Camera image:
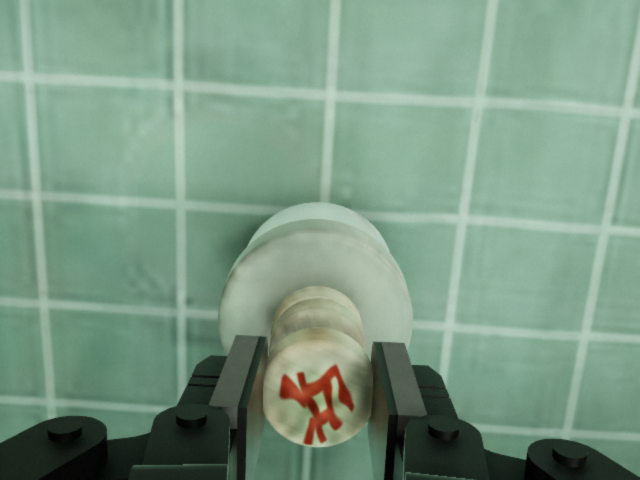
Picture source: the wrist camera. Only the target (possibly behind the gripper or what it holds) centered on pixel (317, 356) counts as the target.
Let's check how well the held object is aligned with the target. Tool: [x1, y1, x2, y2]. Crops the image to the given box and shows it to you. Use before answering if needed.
[210, 260, 430, 480]
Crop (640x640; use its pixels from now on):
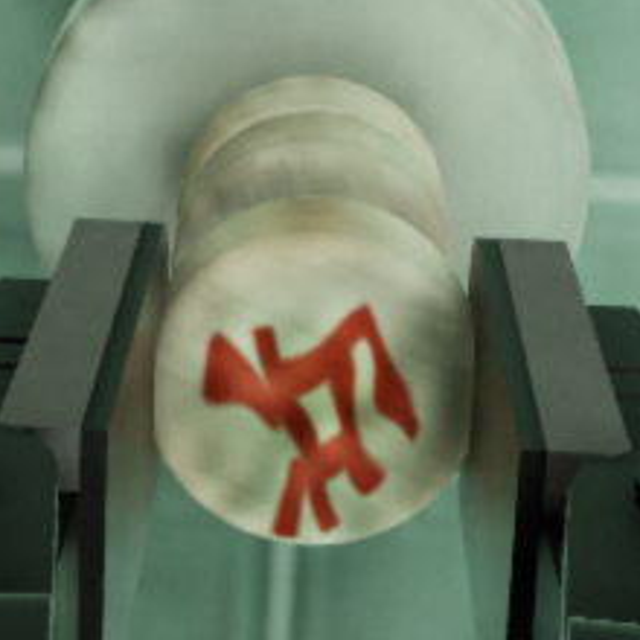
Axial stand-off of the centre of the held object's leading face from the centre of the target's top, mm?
19.1 mm
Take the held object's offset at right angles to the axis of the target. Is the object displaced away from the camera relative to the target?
No
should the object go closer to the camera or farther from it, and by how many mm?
farther from the camera, 4.5 mm
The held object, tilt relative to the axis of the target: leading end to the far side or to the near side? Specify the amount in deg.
far side, 3 degrees
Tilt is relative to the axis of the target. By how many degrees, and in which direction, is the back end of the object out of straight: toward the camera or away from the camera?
3°, toward the camera
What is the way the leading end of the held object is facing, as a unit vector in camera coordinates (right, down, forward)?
[0.01, -0.24, 0.97]
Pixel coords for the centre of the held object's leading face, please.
[315, 340]
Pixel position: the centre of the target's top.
[312, 281]
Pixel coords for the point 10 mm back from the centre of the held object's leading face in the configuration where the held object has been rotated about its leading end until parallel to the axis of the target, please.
[313, 406]
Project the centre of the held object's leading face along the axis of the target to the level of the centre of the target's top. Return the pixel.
[318, 234]
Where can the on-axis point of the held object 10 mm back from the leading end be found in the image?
[313, 399]
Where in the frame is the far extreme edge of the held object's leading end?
[309, 486]
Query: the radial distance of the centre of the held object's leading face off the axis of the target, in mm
4.5 mm
